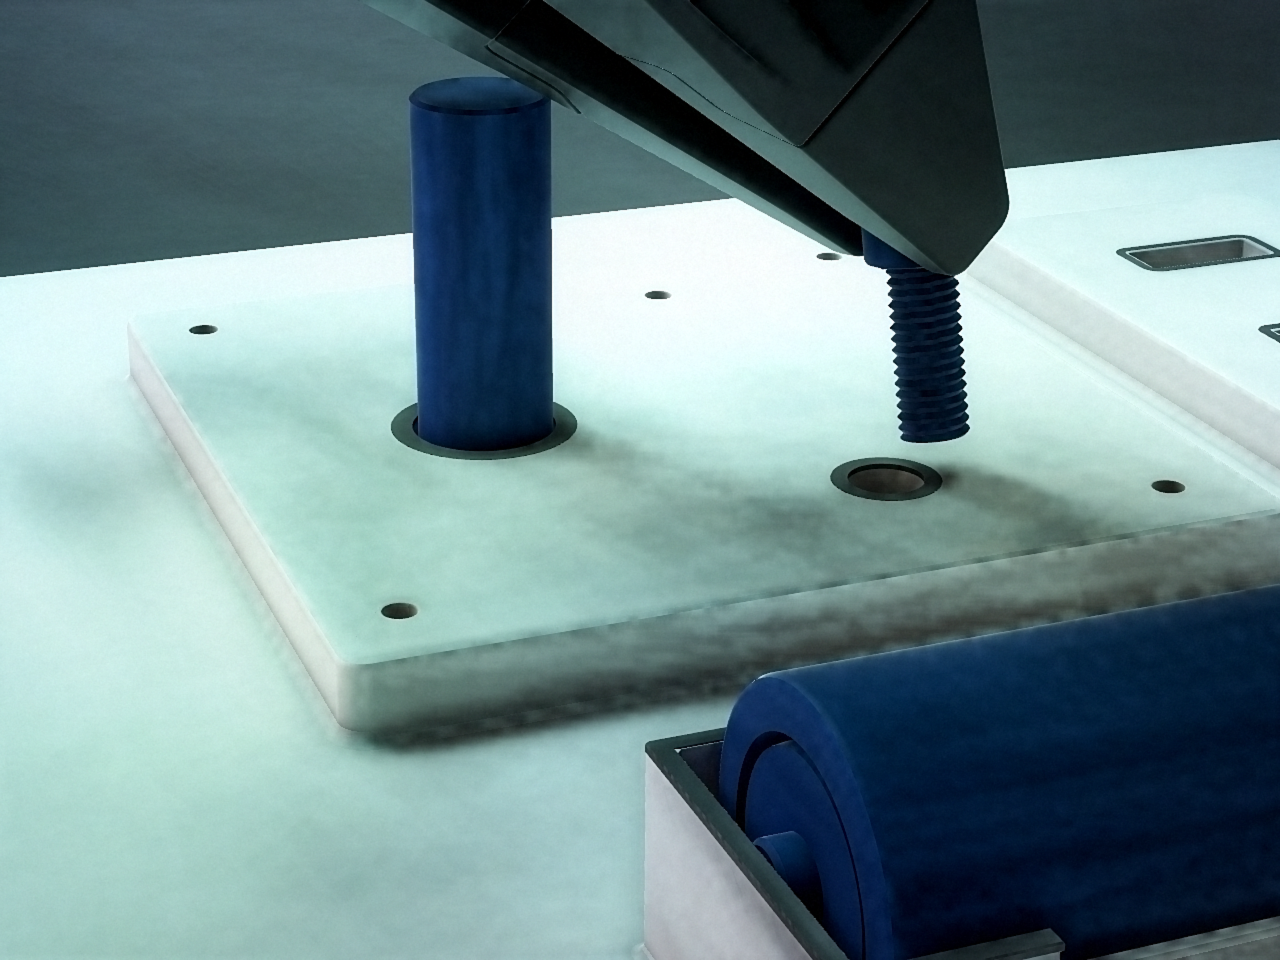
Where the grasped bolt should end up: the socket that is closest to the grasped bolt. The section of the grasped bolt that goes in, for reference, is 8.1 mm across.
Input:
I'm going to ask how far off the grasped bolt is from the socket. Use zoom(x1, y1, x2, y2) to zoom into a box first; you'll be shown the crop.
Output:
zoom(810, 200, 1190, 580)
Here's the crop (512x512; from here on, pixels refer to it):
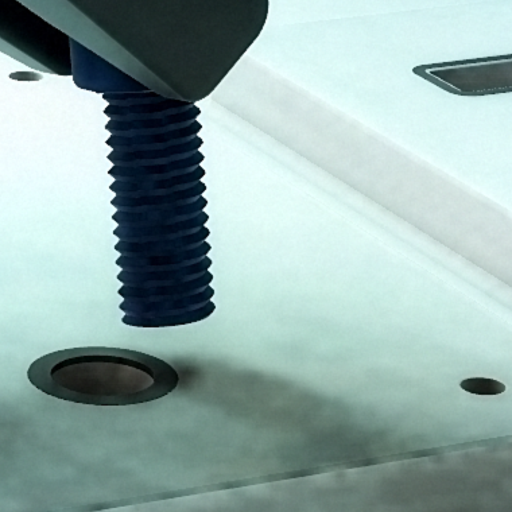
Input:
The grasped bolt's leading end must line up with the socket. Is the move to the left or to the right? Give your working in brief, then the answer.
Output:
Bottom at (167, 315), socket at (102, 375)
Gap along the axis ≈ 4.3 mm
Pushed straight in, it lands at (165, 362)
Its miss has a component of 61.8 px to the right
Scale that way ≈ 11.84 px/mm
Offset = 61.8 / 11.84 = 5.2 mm
Answer: left
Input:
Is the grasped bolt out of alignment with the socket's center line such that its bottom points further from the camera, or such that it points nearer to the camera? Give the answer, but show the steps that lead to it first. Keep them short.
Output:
If it were straight, the grasped bolt would be seen about 68° from end-on
It's seen about 77° from end-on
Its top leans 77 - 68 = 9° further from the camera, so its bottom points nearer to the camera
Answer: nearer
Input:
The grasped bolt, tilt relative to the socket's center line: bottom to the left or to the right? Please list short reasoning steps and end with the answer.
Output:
Bottom at (167, 315)
10 mm back along its center line: (158, 200)
If it were straight, that would be at (173, 204)
The difference has a component of 15.1 px to the left
At about 11.98 px/mm, that's 15.1 / 11.98 = 1.3 mm
Its top leans asin(1.3 / 10) = 7° that way, so its bottom points to the right
Answer: right
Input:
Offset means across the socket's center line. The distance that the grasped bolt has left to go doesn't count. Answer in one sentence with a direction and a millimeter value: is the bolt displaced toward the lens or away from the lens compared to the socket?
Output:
It is displaced 3.6 mm away from the lens.
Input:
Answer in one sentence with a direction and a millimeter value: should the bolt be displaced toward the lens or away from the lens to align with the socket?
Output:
It should be displaced 3.6 mm toward the lens.
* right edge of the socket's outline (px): (155, 377)
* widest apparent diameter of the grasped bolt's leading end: 96 px
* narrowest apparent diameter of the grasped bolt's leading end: 22 px
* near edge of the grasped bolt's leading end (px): (166, 327)
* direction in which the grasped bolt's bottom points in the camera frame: [0.10, 0.97, 0.24]
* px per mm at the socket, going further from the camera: 4.6
